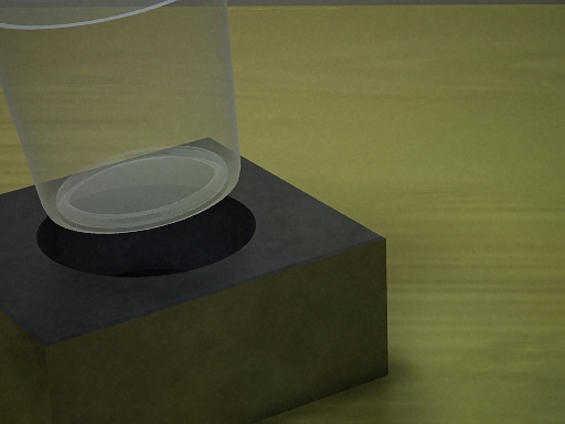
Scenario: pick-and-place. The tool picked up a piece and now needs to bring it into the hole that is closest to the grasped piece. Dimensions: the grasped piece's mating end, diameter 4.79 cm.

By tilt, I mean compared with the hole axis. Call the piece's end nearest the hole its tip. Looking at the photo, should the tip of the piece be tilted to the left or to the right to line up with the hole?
To the left.
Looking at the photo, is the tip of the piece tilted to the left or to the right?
To the right.
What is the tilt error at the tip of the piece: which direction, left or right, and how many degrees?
Right, 7°
